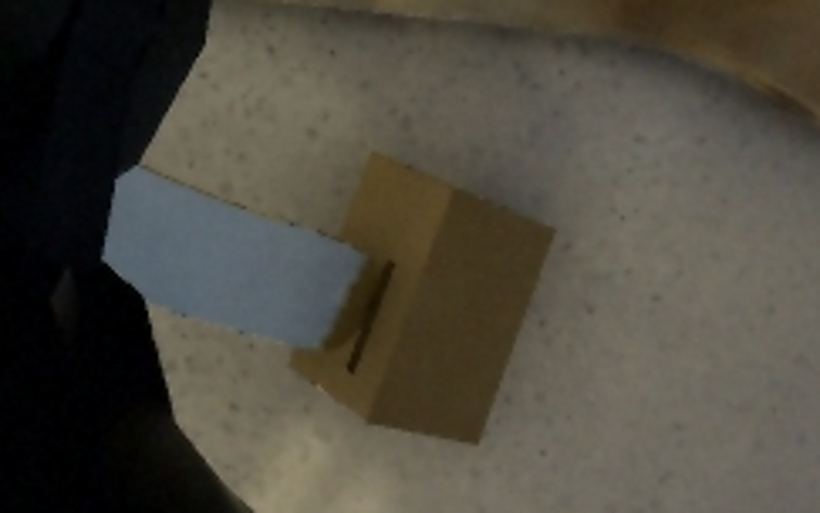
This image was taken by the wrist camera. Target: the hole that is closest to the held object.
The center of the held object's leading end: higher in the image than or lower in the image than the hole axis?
Higher

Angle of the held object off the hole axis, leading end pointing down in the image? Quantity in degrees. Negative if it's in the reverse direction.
0

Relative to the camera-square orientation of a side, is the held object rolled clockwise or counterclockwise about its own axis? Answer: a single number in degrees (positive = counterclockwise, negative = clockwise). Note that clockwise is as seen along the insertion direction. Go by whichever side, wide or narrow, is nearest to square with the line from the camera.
-16

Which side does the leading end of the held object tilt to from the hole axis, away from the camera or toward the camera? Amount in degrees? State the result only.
0 deg

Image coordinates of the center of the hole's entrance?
[370, 316]

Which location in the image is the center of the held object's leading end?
[370, 308]

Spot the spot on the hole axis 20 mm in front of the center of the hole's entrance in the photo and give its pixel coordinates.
[320, 301]

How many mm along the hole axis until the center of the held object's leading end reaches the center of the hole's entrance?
0.2 mm

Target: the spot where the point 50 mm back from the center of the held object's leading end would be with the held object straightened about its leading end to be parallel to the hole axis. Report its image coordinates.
[236, 269]
